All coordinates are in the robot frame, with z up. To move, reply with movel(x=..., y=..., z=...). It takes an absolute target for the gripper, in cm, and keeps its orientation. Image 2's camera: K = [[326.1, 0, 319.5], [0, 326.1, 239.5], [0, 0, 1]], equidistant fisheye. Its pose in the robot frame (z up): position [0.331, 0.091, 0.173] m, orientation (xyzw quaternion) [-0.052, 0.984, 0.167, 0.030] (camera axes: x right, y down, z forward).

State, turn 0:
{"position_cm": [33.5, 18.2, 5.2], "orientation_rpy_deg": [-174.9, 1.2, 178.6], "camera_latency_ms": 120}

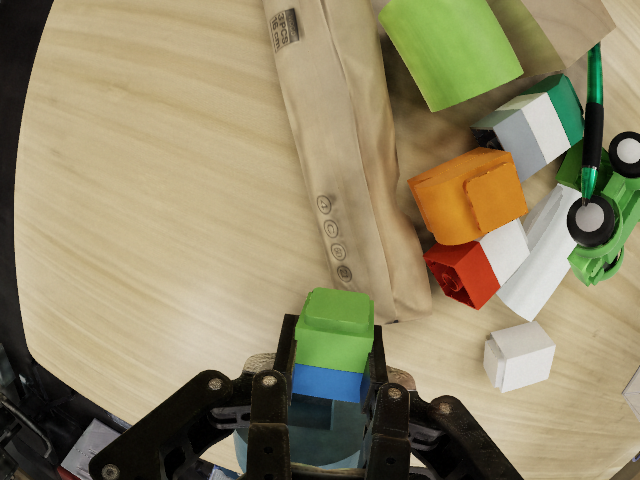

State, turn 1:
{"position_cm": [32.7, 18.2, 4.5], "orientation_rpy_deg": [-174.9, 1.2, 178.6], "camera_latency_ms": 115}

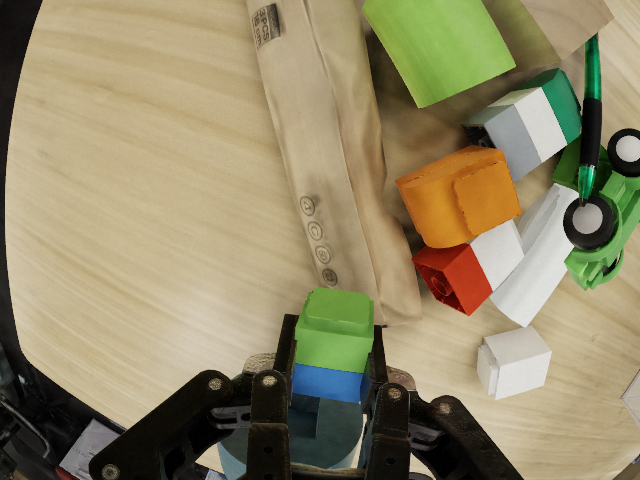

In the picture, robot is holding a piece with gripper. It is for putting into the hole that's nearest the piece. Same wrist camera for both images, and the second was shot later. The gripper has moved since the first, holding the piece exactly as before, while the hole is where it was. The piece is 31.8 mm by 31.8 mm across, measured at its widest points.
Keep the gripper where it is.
movel(x=32.7, y=18.2, z=4.5)
